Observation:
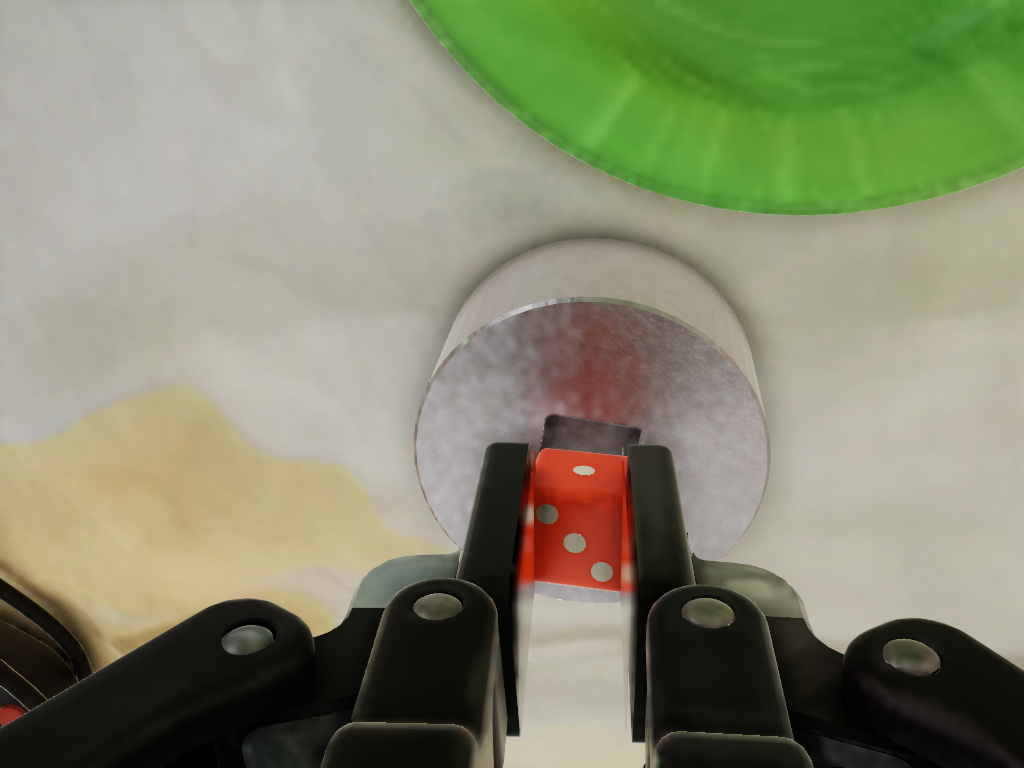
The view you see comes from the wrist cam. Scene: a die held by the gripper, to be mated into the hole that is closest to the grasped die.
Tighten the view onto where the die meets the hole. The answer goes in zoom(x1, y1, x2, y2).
zoom(480, 370, 760, 650)
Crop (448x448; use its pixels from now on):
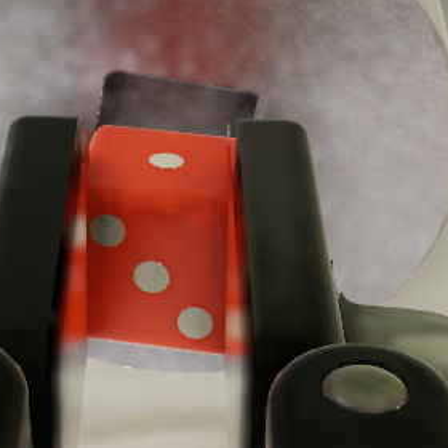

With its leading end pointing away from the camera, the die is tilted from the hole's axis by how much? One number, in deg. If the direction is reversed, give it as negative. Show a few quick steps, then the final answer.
If it were straight, the die would be seen about 33° from end-on
It's seen about 27° from end-on
Its rear end leans 33 - 27 = 6° closer to the camera, so its leading end points farther from the camera
Answer: 6

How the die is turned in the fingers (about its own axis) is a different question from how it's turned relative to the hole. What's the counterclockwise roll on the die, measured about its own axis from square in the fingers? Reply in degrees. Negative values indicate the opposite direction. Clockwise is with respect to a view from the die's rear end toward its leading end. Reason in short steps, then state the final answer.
Across its leading end, its midline runs from [93, 191] to [251, 208]
Square in the fingers, that would run from [93, 194] to [251, 205]
So it's rolled about 2° clockwise
Answer: -2

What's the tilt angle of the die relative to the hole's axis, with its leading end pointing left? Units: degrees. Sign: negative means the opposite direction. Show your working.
Leading end at [171, 199]
10 mm back along its center line: [159, 247]
If it were straight, that would be at [166, 259]
The difference has a component of 8.4 px left
At about 10.96 px/mm, that's 8.4 / 10.96 = 0.8 mm
Its rear end leans asin(0.8 / 10) = 5° that way, so its leading end points right
Answer: -5

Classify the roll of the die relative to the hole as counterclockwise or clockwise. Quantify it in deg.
Counterclockwise, 7°

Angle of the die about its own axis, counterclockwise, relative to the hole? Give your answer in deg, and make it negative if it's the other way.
7

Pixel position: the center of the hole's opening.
[173, 150]

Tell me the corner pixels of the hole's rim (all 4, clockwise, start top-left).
[104, 67], [268, 94], [239, 229], [83, 203]

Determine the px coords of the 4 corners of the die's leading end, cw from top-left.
[96, 119], [256, 135], [245, 278], [91, 260]

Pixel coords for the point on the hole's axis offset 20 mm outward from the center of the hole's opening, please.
[162, 264]

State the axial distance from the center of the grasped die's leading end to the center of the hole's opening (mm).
8.9 mm

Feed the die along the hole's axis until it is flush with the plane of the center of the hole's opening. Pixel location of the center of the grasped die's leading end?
[176, 151]

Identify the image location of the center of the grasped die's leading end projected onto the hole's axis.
[169, 198]
